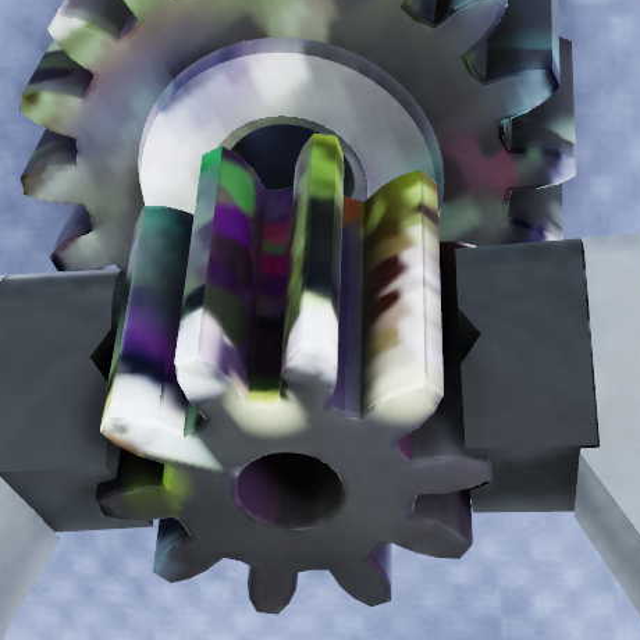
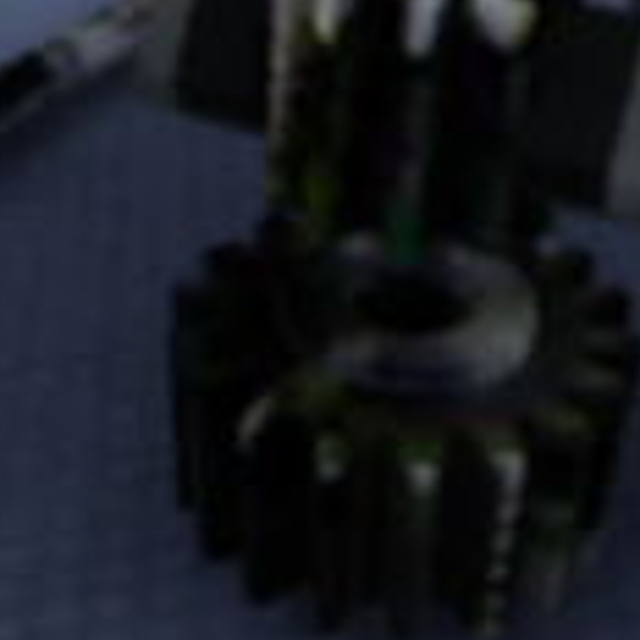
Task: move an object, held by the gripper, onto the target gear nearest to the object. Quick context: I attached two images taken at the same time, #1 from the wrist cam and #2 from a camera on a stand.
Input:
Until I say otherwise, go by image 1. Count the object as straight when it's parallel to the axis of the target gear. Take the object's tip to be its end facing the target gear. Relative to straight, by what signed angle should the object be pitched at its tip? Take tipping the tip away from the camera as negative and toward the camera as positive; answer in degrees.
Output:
-7.4°

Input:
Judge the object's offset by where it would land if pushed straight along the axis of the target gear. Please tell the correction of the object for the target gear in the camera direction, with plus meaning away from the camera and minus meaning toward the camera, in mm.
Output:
-2.7 mm

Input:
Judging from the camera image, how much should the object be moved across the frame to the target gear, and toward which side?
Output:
3.0 mm toward the left

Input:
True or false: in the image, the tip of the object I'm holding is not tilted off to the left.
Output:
False

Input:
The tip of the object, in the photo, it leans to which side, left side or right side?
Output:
left
